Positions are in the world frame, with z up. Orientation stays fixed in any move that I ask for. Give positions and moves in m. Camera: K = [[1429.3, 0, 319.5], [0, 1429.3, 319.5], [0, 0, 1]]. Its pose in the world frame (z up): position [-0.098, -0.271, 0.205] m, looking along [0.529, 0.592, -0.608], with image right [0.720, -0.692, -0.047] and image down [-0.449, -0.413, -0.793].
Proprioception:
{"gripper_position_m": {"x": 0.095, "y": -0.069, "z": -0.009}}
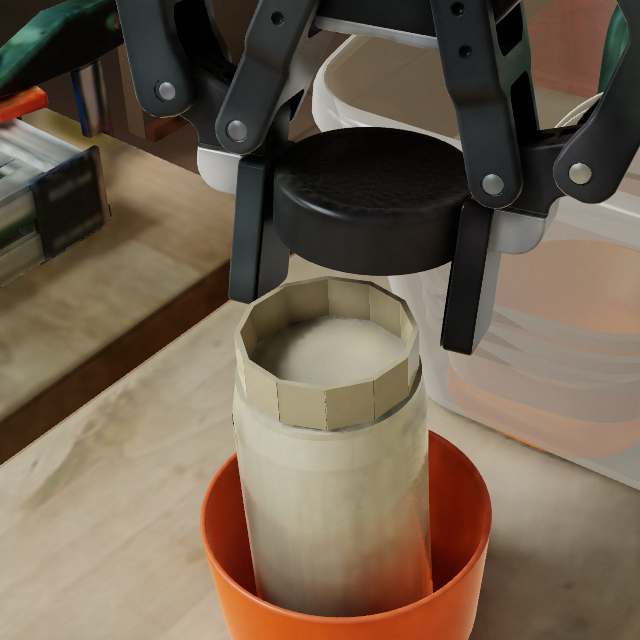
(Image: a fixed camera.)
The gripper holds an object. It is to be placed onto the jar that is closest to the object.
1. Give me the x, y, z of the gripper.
{"x": 0.095, "y": -0.069, "z": -0.009}
